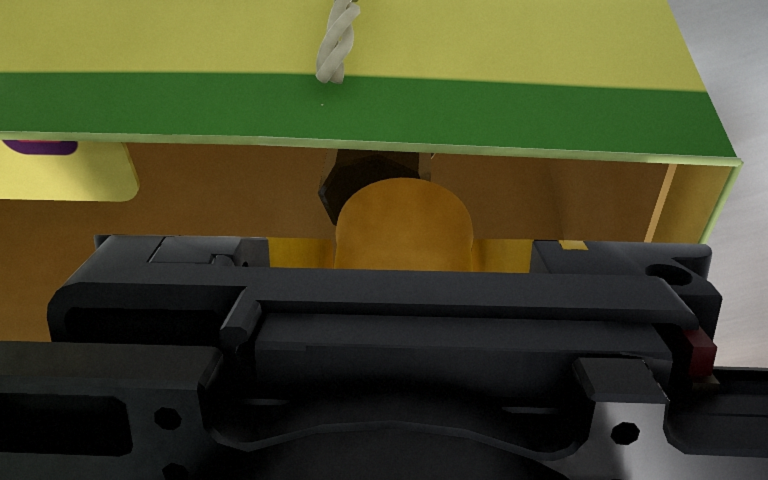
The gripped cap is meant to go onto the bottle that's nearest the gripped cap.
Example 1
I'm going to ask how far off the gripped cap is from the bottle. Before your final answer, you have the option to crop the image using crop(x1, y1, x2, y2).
crop(180, 50, 520, 390)
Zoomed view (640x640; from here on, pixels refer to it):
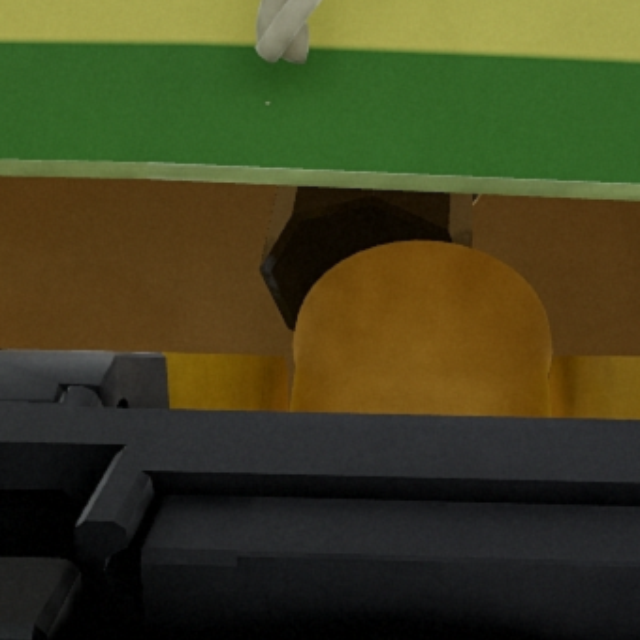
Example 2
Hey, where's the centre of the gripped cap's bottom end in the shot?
x=422, y=340
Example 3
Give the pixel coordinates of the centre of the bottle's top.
x=365, y=281
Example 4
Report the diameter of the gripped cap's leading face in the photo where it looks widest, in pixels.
254
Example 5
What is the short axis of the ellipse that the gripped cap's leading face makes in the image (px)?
187
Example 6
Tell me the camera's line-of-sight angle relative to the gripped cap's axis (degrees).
43
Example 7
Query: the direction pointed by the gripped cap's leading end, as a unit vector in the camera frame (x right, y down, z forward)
[0.04, -0.69, 0.73]
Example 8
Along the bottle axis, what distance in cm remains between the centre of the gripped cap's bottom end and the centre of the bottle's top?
0.6 cm
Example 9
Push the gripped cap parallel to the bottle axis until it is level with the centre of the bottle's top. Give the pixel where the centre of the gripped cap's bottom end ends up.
x=424, y=309
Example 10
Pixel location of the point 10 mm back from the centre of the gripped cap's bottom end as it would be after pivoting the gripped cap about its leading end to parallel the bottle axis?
x=419, y=394
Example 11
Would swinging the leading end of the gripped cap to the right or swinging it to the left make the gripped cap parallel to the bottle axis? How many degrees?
1° right
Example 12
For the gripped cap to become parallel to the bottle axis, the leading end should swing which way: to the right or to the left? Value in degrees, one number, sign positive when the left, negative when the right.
-1
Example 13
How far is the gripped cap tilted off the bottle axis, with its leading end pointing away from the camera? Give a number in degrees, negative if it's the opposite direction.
1
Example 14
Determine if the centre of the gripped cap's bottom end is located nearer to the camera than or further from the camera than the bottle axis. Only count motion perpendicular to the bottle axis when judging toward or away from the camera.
further
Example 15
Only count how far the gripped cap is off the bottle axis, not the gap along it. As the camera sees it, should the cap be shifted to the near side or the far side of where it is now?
the near side
